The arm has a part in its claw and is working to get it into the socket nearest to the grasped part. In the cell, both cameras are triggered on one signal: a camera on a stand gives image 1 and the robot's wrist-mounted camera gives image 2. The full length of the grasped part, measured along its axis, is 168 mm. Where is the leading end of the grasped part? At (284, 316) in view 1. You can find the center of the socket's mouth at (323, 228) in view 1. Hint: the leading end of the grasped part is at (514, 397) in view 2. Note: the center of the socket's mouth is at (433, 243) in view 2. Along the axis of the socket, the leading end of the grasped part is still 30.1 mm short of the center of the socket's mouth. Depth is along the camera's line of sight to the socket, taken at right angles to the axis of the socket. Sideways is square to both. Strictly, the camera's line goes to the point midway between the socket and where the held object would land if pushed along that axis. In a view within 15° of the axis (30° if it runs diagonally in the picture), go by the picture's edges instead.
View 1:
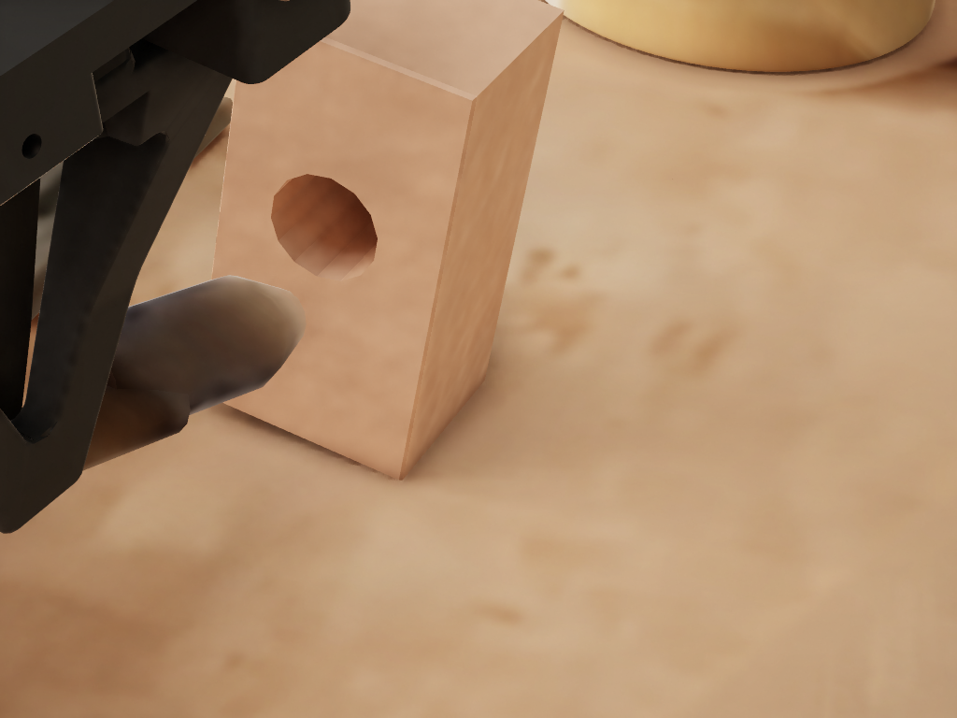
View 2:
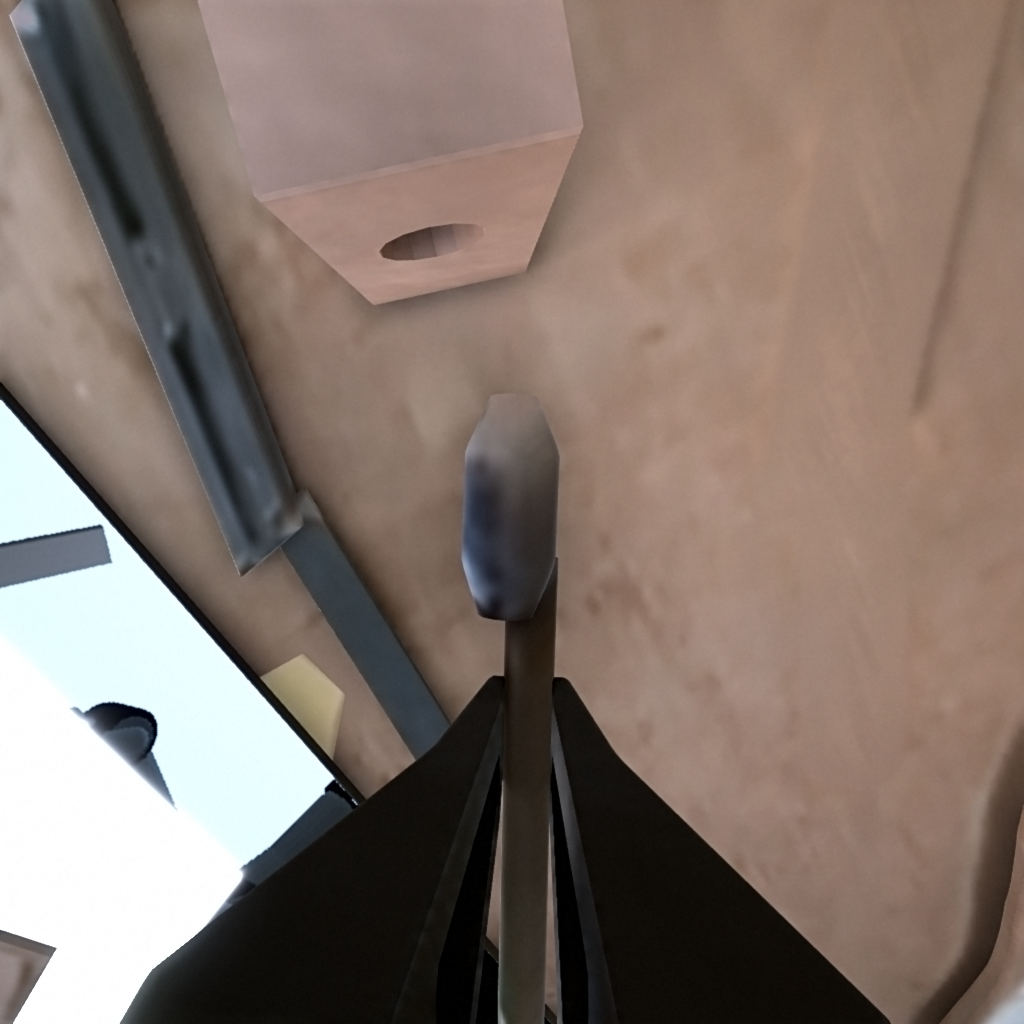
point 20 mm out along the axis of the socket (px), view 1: (265, 285)
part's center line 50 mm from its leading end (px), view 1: (47, 404)
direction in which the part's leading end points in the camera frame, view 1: [0.59, -0.26, 0.76]
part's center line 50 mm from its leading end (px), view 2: (507, 659)
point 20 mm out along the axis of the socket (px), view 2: (458, 354)
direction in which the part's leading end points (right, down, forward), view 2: [0.03, -1.00, -0.04]
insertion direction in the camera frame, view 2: [-0.21, -0.95, -0.21]
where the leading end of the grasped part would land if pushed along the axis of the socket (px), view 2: (478, 227)
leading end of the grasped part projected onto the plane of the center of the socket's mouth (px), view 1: (372, 227)
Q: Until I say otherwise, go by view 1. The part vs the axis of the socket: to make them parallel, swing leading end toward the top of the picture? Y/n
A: yes
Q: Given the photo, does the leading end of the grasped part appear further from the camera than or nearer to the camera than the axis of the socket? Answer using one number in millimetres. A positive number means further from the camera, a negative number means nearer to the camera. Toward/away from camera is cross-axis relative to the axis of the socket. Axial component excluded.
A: -7.4
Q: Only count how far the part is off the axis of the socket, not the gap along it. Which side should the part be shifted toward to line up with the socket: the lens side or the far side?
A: the far side
